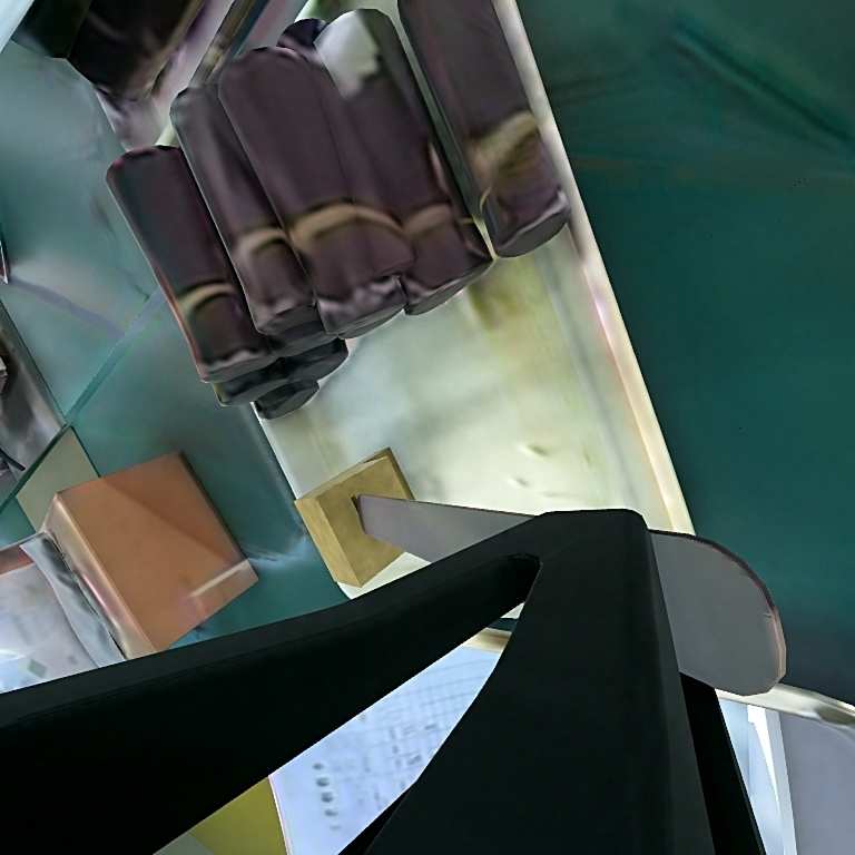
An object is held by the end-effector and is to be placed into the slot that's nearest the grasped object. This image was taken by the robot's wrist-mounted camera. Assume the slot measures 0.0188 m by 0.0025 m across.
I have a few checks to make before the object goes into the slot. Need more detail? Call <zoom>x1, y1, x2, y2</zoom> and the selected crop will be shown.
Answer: <zoom>290, 420, 450, 580</zoom>
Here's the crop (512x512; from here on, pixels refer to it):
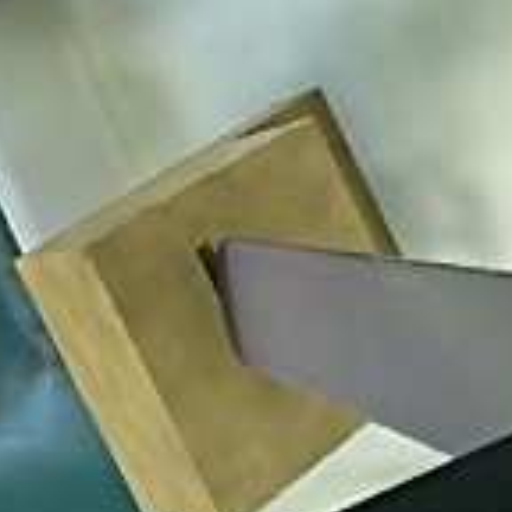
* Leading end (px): [223, 297]
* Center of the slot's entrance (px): [229, 301]
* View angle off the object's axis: 16.8°
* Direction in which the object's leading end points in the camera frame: [-0.44, 0.12, 0.89]
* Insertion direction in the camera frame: [-0.59, 0.22, 0.78]
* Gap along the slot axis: 0.83 cm
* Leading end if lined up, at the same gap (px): [256, 298]
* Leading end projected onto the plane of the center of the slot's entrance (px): [198, 299]
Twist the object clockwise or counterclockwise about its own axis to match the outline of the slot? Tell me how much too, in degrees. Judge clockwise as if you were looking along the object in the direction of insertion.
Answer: Counterclockwise, 16.6°
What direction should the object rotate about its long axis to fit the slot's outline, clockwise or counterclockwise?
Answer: Counterclockwise
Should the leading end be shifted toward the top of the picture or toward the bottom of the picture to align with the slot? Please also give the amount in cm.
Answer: Down, 0.06 cm
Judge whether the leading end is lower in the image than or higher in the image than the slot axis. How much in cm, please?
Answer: Higher, 0.06 cm
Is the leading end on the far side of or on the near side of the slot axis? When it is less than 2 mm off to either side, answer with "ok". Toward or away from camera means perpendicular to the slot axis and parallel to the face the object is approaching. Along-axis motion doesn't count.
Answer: Near side
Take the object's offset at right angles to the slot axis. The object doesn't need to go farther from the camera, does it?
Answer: Yes, it does.
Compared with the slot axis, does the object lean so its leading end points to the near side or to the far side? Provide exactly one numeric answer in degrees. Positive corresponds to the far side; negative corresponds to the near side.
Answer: 10.4
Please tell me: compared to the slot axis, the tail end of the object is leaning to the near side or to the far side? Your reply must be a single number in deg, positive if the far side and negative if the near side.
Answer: -10.4
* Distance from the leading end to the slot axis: 0.52 cm
